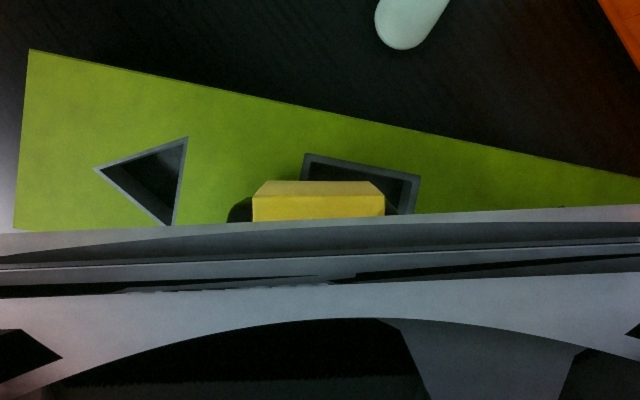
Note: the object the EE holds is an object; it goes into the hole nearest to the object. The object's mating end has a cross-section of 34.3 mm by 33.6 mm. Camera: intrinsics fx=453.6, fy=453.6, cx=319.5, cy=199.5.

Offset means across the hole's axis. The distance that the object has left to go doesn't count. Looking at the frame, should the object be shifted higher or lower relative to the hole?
Higher
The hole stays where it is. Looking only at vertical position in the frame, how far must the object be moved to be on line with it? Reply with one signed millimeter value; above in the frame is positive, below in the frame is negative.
+2.3 mm
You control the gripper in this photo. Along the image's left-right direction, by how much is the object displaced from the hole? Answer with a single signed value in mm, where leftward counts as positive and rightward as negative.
+10.9 mm
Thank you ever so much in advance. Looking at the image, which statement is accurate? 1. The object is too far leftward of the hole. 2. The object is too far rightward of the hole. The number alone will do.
1
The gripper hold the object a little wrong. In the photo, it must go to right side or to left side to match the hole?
Right side
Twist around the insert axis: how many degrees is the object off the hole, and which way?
11°, counterclockwise
